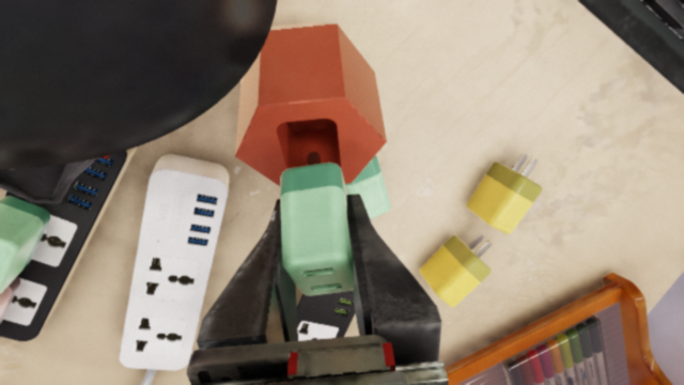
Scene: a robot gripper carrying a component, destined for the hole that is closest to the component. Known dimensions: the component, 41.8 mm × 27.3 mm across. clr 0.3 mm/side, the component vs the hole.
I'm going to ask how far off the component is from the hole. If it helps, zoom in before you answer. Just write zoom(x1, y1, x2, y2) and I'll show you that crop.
zoom(190, 60, 450, 320)
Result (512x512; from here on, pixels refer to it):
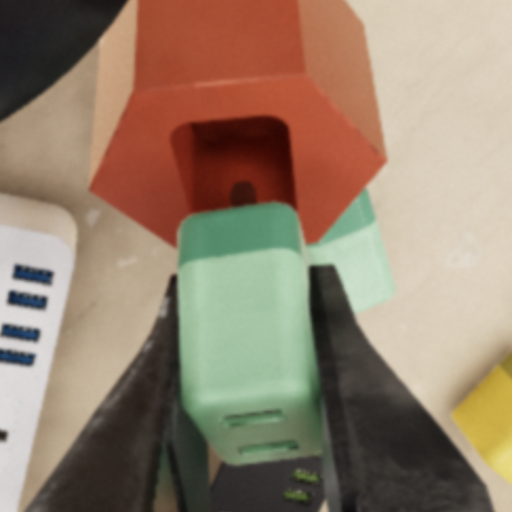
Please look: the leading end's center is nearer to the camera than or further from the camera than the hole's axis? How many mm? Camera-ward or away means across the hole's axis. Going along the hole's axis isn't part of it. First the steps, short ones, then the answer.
Leading end at [247, 198], hole at [237, 177]
Gap along the axis ≈ 3.9 mm
Pushed straight in, it lands at [247, 186]
Its miss has a component of 8.6 px further from the camera
Scale that way ≈ 2.53 px/mm
Offset = 8.6 / 2.53 = 3.4 mm
So: 3.4 mm further
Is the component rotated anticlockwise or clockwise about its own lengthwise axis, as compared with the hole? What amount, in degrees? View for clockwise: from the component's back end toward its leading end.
5 degrees anticlockwise
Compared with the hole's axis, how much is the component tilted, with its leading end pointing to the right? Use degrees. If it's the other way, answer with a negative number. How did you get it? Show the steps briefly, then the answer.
Leading end at [247, 198]
50 mm back along its center line: [258, 382]
If it were straight, that would be at [257, 380]
The difference has a component of 0.8 px to the right
At about 4.61 px/mm, that's 0.8 / 4.61 = 0.2 mm
Its back end leans asin(0.2 / 50) = 0° that way
So: 0
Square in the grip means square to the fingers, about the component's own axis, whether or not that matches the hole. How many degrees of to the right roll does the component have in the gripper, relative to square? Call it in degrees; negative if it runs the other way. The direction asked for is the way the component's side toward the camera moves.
-5
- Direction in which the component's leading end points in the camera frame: [-0.08, -0.84, 0.53]
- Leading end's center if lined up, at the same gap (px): [238, 190]
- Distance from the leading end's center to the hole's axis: 4.1 mm
